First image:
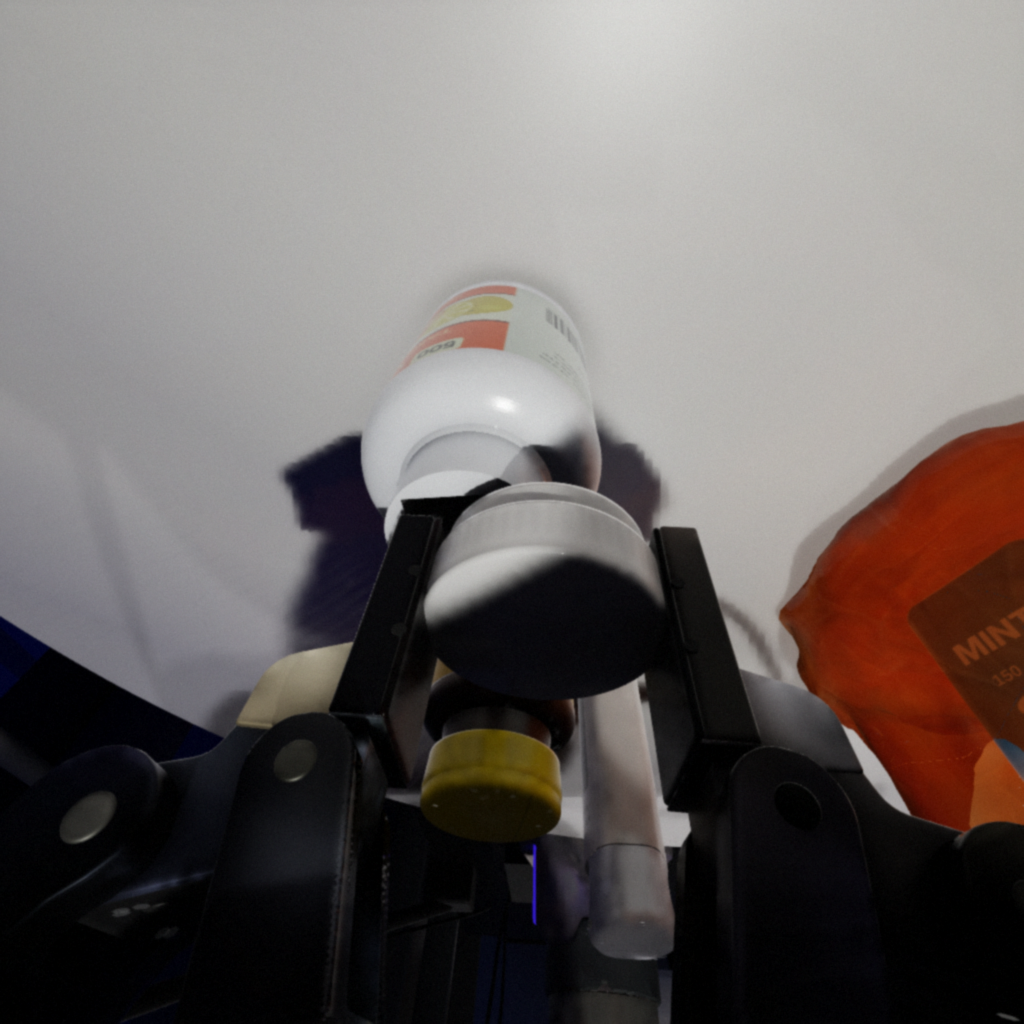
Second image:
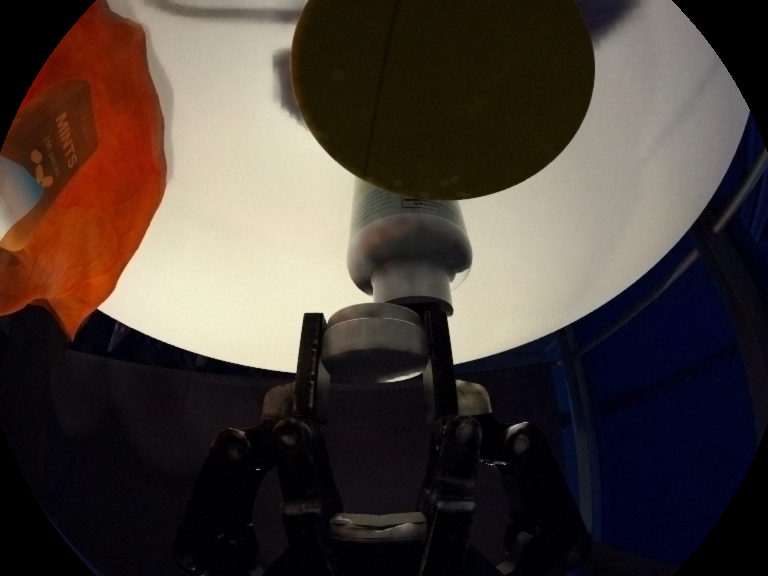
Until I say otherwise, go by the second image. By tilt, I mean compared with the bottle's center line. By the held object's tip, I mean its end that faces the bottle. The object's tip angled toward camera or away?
away

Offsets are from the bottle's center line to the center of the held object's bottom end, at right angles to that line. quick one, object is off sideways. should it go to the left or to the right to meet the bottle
to the right

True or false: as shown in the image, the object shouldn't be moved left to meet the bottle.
True

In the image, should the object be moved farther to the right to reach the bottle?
Yes

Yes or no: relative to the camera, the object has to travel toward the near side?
No

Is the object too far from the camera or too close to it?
Too close to the camera, by 0.8 mm.

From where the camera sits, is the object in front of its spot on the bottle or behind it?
in front
